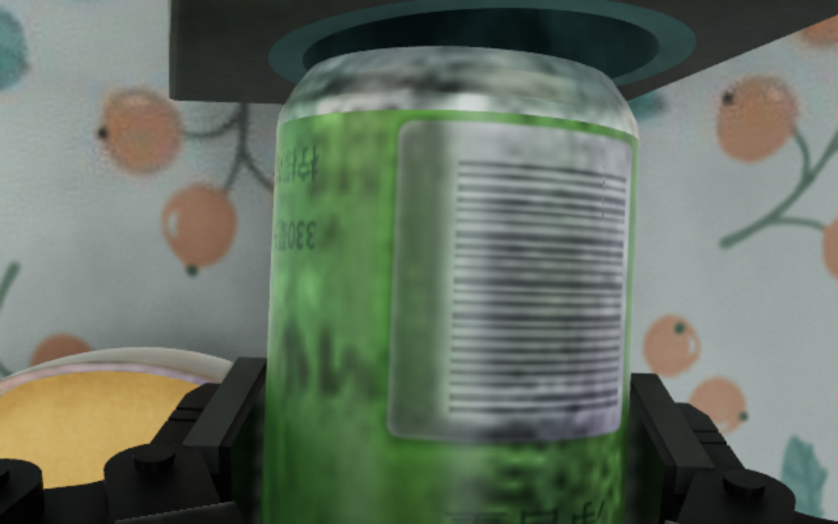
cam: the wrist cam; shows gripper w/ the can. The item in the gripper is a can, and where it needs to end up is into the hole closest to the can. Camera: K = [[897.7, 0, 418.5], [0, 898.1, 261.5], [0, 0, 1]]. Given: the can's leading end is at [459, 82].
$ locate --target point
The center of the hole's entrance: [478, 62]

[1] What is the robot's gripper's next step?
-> Swing the can's tail end 4 degrees to the right, pivoting on its leading end. Shift the can 3 mm to the right and 5 mm away from the viewer. Then slide it straight in.
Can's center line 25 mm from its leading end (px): [452, 238]
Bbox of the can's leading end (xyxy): [303, 43, 618, 110]
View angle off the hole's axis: 76 degrees
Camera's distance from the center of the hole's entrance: 15.4 cm
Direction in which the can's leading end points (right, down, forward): [0.04, -1.00, 0.01]
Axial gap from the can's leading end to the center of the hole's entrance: 5 mm
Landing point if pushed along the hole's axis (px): [458, 54]
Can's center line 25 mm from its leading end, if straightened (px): [462, 238]
